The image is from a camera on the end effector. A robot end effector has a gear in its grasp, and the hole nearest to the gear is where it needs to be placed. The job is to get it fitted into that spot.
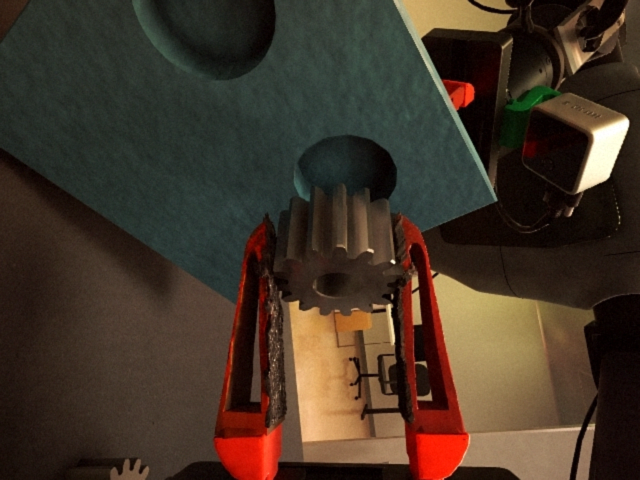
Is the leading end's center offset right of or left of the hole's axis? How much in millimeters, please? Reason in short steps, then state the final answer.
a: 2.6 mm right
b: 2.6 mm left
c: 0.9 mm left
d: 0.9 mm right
Leading end at [337, 225], hole at [344, 180]
Gap along the axis ≈ 29.8 mm
Pushed straight in, it lands at [338, 175]
Its miss has a component of 6.2 px left
Scale that way ≈ 2.41 px/mm
Offset = 6.2 / 2.41 = 2.6 mm
Final answer: b

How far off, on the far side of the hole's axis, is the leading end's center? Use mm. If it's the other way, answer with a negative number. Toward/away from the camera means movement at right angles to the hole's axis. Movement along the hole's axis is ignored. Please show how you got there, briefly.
Leading end at [337, 225], hole at [344, 180]
Gap along the axis ≈ 29.8 mm
Pushed straight in, it lands at [338, 175]
Its miss has a component of 5.2 px toward the camera
Scale that way ≈ 1.94 px/mm
Offset = 5.2 / 1.94 = 2.7 mm
Final answer: -2.7

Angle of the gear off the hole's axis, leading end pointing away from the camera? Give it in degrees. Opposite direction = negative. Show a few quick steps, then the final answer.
Leading end at [337, 225]
20 mm back along its center line: [337, 272]
If it were straight, that would be at [336, 269]
The difference has a component of 3.3 px away from the camera
At about 1.92 px/mm, that's 3.3 / 1.92 = 1.7 mm
Its back end leans asin(1.7 / 20) = 5° that way, so its leading end points toward the camera
Final answer: -5
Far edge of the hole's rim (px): [344, 217]
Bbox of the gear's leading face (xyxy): [279, 182, 397, 259]
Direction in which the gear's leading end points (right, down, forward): [0.03, -0.78, 0.62]
